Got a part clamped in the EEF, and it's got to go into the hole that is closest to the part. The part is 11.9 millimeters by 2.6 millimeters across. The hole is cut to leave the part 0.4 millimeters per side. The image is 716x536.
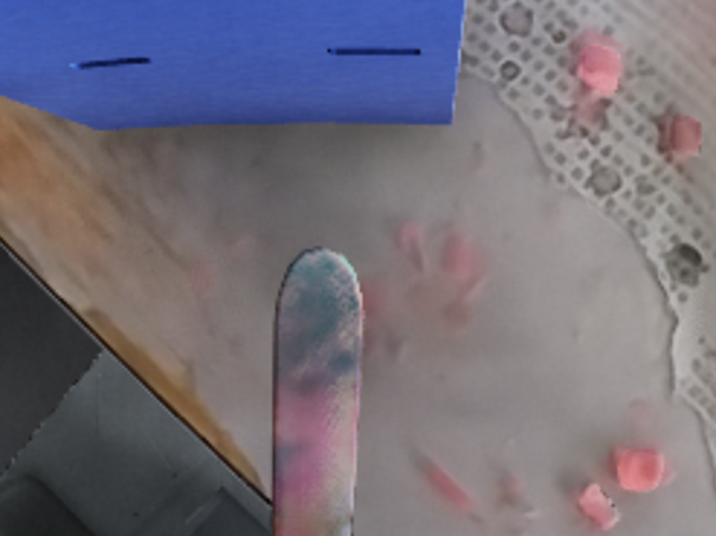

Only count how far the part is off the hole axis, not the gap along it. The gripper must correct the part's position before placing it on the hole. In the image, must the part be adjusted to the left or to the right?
To the right
